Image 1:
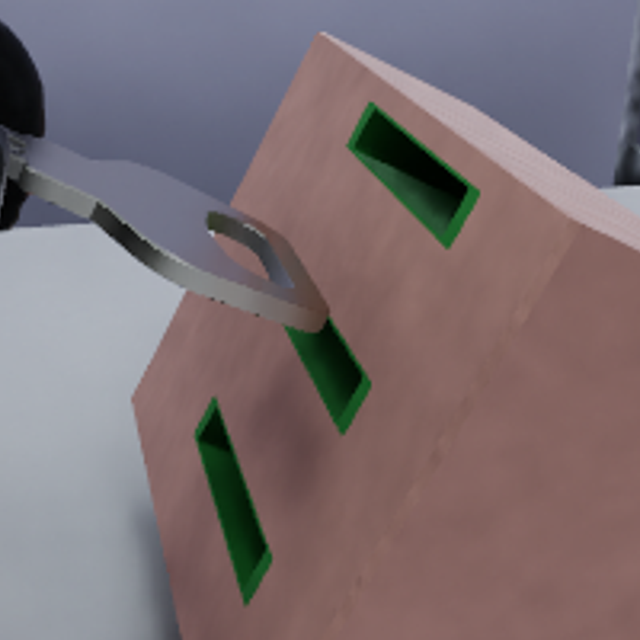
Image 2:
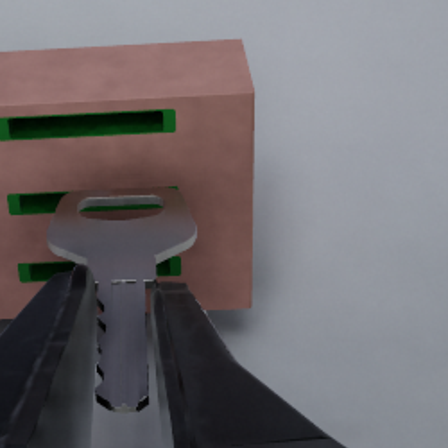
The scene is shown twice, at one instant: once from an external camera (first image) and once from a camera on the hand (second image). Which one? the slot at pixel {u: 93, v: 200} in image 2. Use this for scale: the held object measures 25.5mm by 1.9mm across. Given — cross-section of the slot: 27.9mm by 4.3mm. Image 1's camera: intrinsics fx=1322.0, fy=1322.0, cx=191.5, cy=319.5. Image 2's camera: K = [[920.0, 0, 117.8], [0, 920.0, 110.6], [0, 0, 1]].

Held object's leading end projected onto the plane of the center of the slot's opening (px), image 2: (121, 176)
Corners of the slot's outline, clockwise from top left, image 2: (18, 195), (166, 188), (167, 206), (21, 213)
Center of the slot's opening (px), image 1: (312, 333)
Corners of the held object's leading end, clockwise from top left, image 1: (285, 233), (339, 320), (327, 341), (275, 252)
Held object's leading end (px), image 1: (304, 283)
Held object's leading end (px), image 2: (121, 192)
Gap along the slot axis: 5.0 mm

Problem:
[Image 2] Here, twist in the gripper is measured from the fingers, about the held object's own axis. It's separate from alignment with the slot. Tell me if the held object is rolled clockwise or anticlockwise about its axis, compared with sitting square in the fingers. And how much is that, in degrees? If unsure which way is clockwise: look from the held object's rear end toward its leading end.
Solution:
0°
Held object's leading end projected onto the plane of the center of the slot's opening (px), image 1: (356, 305)
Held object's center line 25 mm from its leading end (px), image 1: (26, 160)

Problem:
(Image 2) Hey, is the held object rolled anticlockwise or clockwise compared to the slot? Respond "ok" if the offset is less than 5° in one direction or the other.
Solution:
ok

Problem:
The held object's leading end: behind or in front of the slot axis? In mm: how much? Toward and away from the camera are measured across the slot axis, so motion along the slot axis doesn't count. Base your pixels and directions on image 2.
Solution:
In front, 5.8 mm

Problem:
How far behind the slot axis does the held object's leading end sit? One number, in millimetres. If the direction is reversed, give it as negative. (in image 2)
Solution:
-5.8
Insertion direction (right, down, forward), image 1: [0.89, 0.37, 0.27]
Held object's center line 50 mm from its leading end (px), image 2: (121, 408)
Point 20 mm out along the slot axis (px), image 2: (89, 270)
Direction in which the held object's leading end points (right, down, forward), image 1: [0.89, 0.37, 0.28]

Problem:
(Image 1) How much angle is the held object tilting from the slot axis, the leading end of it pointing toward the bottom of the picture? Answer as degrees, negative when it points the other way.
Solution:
0

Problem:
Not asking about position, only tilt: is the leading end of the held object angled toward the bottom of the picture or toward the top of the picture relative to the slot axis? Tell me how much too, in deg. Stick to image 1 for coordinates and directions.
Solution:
0°
